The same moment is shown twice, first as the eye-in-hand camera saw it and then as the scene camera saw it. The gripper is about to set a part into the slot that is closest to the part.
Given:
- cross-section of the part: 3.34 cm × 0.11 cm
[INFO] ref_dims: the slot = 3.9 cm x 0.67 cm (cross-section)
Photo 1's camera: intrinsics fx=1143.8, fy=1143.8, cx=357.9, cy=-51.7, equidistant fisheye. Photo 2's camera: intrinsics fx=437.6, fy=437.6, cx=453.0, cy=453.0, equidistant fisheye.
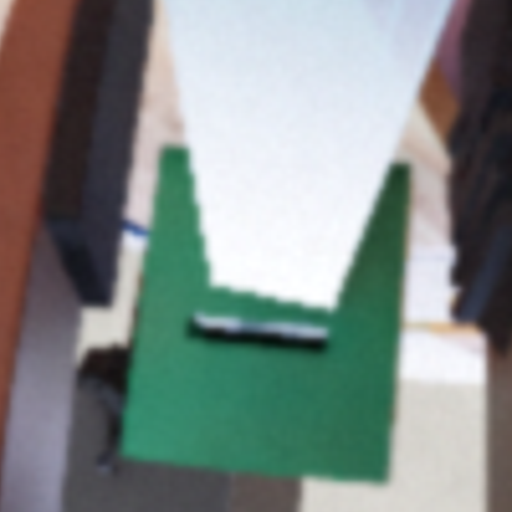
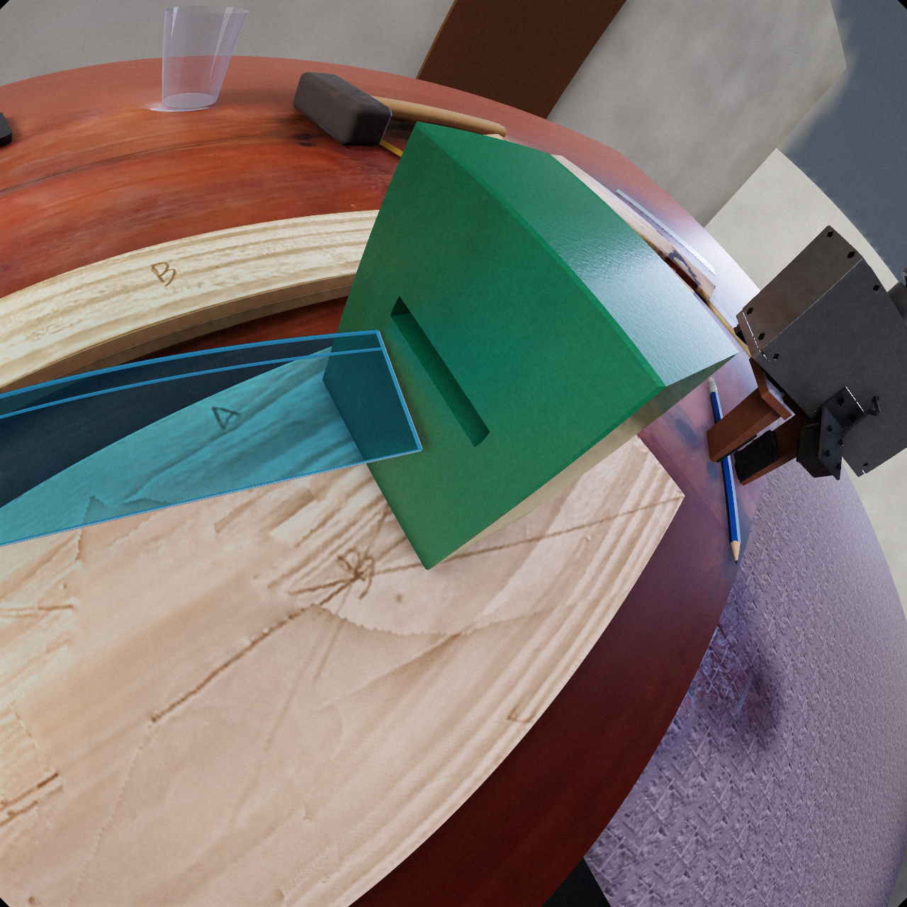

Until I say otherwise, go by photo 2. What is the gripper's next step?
Tilt the part's back end 6° toward the bottom of the picture and 6° toward the viewer, pivoting on its leading end. Turn it 6° anticlockwise, as seen from its back end. Shift the part 2 mm toward the top of the picture and 11 mm toward the viewer. Then guide it straight in.
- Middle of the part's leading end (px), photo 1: (272, 294)
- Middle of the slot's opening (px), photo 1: (256, 333)
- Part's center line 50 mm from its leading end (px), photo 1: (276, 257)
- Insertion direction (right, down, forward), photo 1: [0.05, 0.44, 0.90]
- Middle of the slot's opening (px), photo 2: (435, 367)
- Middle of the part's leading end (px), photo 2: (399, 386)
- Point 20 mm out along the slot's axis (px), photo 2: (353, 387)
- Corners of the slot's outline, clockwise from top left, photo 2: (398, 294), (490, 432), (475, 449), (389, 315)
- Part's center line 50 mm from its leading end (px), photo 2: (180, 423)
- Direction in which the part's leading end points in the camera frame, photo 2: [0.84, -0.19, 0.51]
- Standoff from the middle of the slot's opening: 3 mm
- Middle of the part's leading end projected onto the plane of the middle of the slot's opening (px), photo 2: (409, 383)
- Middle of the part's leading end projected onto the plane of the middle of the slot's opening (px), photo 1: (274, 296)
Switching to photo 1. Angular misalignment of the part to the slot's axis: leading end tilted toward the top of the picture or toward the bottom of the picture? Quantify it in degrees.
Down, 1°
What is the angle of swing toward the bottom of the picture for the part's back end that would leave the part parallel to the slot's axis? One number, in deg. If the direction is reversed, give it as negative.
1
